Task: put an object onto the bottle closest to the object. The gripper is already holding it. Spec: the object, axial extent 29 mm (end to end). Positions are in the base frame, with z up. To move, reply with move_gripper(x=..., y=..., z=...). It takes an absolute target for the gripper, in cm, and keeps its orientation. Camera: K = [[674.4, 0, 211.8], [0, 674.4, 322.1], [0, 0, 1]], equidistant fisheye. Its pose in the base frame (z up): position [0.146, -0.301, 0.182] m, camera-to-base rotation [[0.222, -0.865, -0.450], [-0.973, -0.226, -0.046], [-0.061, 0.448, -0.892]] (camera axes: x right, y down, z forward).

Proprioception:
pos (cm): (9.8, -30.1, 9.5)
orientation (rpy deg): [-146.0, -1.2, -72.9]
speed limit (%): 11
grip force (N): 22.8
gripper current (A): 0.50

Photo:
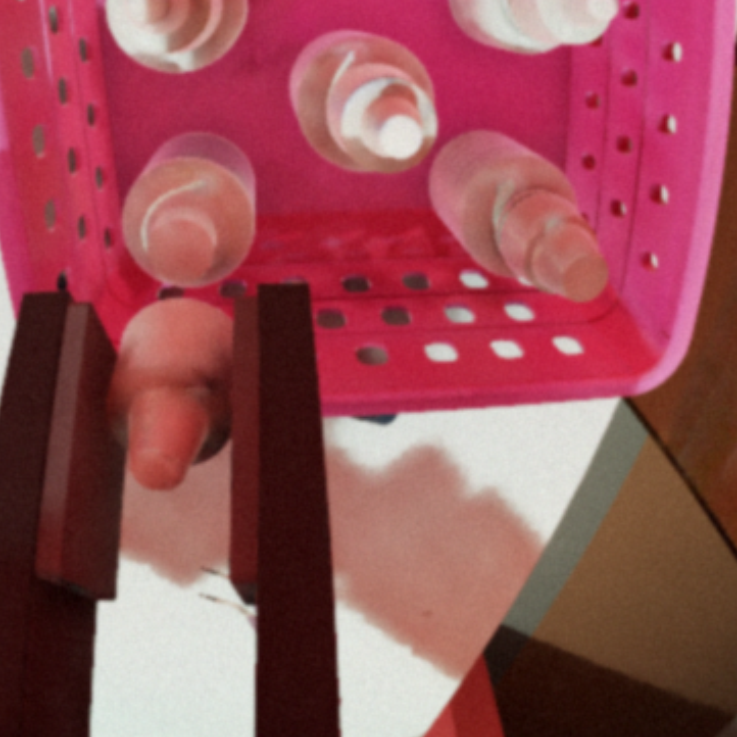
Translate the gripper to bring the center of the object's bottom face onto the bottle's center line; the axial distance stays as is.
move_gripper(x=10.1, y=-29.6, z=9.5)
